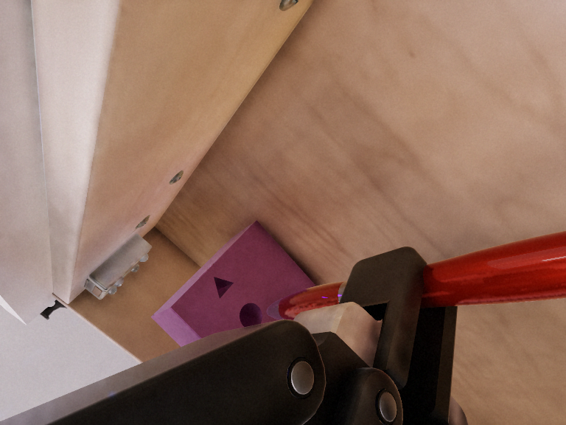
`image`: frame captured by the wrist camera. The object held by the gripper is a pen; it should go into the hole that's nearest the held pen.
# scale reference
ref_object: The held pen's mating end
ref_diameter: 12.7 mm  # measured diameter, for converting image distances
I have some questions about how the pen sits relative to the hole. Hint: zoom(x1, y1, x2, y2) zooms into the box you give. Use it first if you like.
zoom(210, 250, 360, 400)
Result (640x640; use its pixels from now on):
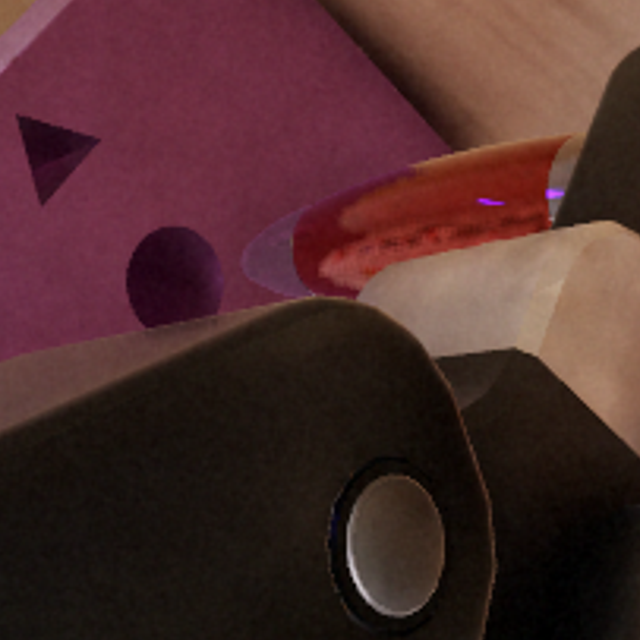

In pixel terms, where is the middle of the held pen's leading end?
(254, 262)

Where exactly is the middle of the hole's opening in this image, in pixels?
(175, 282)

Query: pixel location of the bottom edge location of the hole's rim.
(186, 339)

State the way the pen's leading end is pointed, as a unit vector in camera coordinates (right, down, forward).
[-0.56, 0.33, 0.76]

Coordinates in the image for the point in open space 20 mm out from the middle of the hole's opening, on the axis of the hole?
(258, 262)

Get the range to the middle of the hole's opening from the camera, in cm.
17.5 cm

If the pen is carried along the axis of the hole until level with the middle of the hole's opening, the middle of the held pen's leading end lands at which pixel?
(161, 284)

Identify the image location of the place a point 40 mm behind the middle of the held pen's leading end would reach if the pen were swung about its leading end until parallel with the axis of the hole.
(486, 207)

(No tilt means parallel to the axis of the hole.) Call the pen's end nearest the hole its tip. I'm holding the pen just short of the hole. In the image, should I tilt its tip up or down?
Down

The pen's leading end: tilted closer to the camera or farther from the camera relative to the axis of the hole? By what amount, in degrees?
closer, 1°

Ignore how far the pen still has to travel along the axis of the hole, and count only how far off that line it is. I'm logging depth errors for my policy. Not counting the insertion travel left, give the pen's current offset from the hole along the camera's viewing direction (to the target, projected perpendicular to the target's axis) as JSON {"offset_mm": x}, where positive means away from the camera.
{"offset_mm": -2.0}

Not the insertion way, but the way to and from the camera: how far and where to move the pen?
2.0 mm farther from the camera
